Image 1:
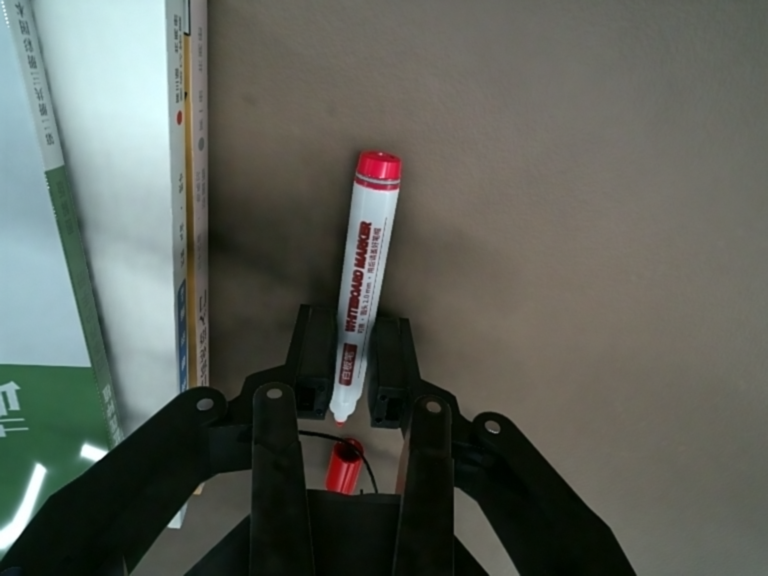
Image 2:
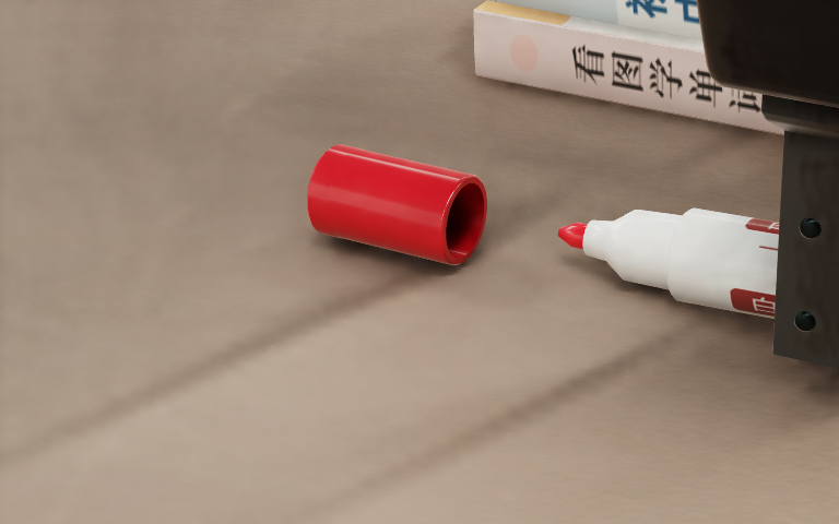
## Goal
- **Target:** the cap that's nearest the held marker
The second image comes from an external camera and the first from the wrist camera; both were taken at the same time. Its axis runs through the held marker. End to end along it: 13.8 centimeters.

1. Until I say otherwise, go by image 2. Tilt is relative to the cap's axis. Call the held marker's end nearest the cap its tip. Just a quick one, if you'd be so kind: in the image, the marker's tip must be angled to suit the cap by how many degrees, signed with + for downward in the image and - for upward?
-3°

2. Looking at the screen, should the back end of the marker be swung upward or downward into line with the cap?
downward

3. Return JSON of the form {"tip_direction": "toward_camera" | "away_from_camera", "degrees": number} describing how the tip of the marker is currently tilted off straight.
{"tip_direction": "toward_camera", "degrees": 2}

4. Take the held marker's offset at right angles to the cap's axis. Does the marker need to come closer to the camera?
Yes.

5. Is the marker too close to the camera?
No.

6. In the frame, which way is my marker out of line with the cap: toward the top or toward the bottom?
top

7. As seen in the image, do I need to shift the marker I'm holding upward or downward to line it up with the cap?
downward
